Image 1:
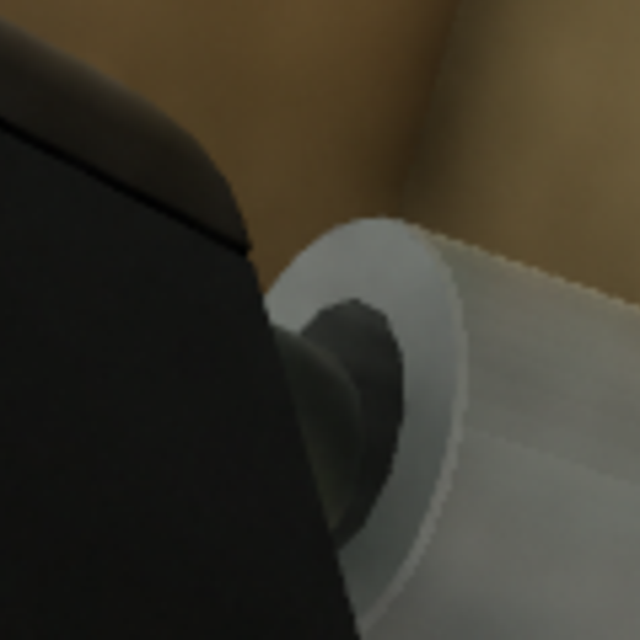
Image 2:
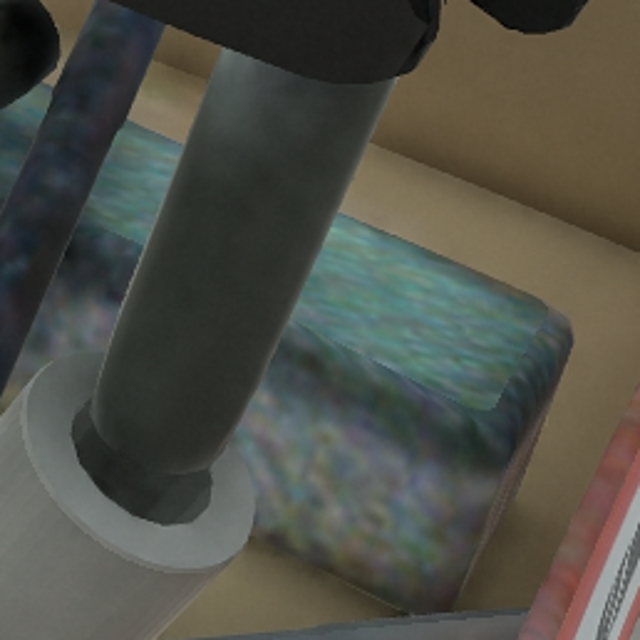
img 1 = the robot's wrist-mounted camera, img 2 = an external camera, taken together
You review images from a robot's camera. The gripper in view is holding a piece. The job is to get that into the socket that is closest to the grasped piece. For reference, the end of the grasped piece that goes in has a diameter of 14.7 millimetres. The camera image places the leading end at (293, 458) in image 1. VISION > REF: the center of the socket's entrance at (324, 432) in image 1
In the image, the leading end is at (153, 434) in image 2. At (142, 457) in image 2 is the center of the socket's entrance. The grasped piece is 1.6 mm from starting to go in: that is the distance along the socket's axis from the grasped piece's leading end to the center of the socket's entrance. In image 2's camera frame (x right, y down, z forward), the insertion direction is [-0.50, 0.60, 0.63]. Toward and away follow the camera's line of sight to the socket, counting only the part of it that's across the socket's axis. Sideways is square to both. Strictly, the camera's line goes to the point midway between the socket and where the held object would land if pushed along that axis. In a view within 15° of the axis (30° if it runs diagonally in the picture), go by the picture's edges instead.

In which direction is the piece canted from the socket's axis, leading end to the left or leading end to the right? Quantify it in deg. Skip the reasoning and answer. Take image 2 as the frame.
14° right
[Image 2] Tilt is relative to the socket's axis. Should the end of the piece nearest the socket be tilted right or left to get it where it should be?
left
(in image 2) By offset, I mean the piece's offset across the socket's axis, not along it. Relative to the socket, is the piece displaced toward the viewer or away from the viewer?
Away from the viewer
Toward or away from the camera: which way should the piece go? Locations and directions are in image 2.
Toward the camera
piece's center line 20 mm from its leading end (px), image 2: (217, 281)
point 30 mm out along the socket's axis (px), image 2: (317, 261)
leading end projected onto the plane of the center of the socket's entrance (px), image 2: (144, 443)
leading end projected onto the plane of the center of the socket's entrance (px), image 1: (316, 466)
